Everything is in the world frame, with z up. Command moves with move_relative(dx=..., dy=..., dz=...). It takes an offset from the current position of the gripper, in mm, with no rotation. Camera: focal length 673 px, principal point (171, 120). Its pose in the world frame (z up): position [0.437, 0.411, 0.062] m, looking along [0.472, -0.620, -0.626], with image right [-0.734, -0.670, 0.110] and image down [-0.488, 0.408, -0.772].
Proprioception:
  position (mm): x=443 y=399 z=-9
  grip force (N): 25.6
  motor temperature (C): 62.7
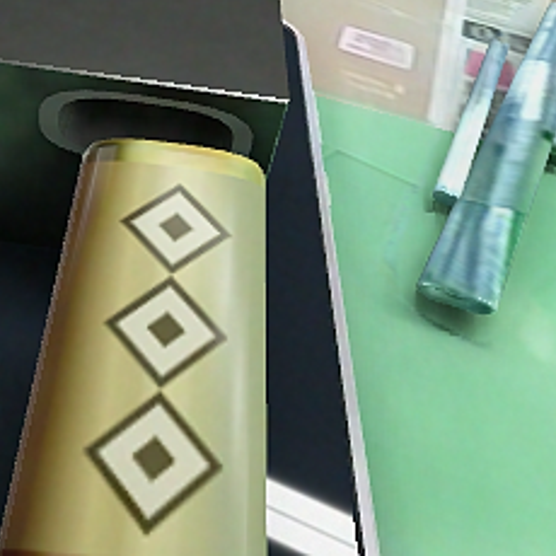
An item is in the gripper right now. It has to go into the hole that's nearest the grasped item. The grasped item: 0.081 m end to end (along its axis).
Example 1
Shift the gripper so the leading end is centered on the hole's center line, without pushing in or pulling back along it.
move_relative(dx=4, dy=3, dz=-6)
